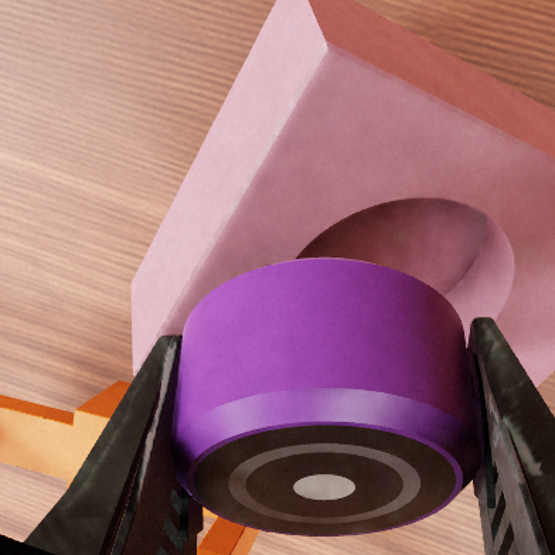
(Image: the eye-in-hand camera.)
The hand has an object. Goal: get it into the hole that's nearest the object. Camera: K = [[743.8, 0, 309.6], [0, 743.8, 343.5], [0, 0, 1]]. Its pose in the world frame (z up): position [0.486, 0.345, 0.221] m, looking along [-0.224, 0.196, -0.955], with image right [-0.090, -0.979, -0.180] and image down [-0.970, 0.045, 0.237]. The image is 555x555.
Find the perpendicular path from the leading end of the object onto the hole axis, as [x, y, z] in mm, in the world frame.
[-8.7, -15.3, -11.5]

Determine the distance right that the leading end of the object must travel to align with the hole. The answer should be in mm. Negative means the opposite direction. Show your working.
Leading end at (323,337), hole at (396,299)
Gap along the axis ≈ 17.6 mm
Pushed straight in, it lands at (305,269)
Its miss has a component of 77.0 px left
Scale that way ≈ 5.29 px/mm
Offset = 77.0 / 5.29 = 14.6 mm
So: 14.6

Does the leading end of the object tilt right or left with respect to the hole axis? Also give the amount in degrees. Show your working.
Leading end at (323,337)
20 mm back along its center line: (324,444)
If it were straight, that would be at (348,432)
The difference has a component of 28.1 px left
At about 6.63 px/mm, that's 28.1 / 6.63 = 4.2 mm
Its rear end leans asin(4.2 / 20) = 12° that way, so its leading end points right
So: right, 12°

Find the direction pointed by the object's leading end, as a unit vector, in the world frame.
[0.67, 0.07, -0.74]

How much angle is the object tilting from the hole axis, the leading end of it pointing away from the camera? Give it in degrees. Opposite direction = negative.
-6

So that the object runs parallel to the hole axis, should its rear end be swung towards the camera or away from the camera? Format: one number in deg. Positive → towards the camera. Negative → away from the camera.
6

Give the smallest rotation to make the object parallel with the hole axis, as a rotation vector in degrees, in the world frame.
[8, 6, 8]

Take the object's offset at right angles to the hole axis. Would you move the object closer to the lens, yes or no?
No

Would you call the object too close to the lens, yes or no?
Yes

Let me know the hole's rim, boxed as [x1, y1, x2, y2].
[275, 198, 514, 380]

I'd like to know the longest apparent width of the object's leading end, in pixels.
260 px

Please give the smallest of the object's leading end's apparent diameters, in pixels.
151 px

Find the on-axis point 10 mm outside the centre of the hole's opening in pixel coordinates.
(409,335)
